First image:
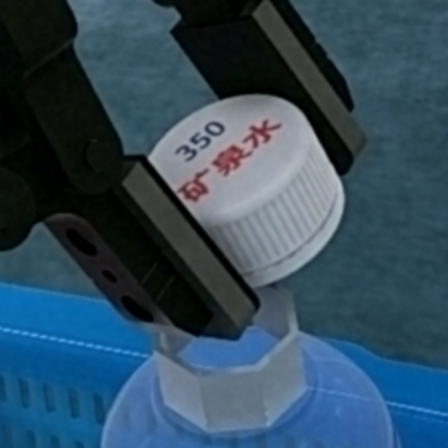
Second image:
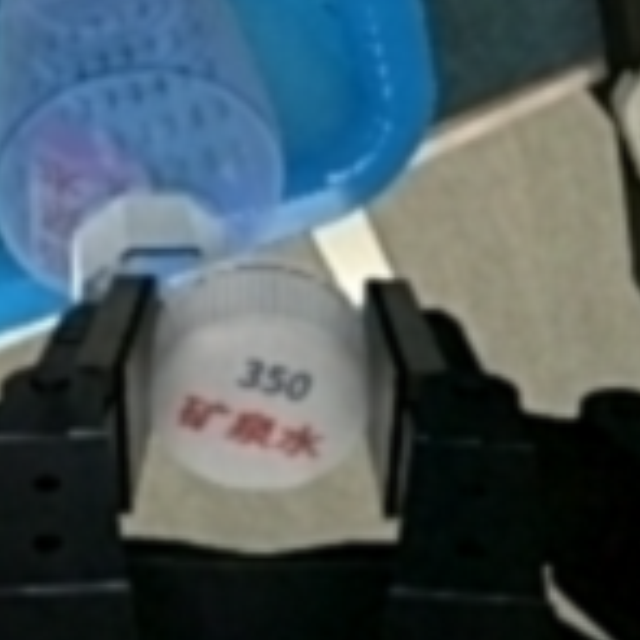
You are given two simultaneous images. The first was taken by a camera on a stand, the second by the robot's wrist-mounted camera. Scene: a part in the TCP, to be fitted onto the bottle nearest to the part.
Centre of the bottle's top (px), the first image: [223, 319]
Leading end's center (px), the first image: [258, 220]
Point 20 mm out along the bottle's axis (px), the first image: [207, 231]
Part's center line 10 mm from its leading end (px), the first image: [236, 181]
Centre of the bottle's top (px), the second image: [157, 306]
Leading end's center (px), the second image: [259, 344]
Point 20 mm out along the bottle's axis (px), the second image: [174, 400]
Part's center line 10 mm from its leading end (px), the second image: [259, 383]
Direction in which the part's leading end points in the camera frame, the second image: [0.01, -0.44, 0.90]
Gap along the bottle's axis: 11 mm
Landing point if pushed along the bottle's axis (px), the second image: [246, 293]
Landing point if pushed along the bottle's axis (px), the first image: [266, 268]
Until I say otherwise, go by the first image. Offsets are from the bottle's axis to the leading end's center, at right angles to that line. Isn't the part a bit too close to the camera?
No
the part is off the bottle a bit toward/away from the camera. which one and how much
away, 12 mm
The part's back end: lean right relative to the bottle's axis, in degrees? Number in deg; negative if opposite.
-16
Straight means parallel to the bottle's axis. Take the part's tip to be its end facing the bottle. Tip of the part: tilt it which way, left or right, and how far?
16° to the left
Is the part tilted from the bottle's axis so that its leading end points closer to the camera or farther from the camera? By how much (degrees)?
1 degree farther
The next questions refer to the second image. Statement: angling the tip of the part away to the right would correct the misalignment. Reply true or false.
false
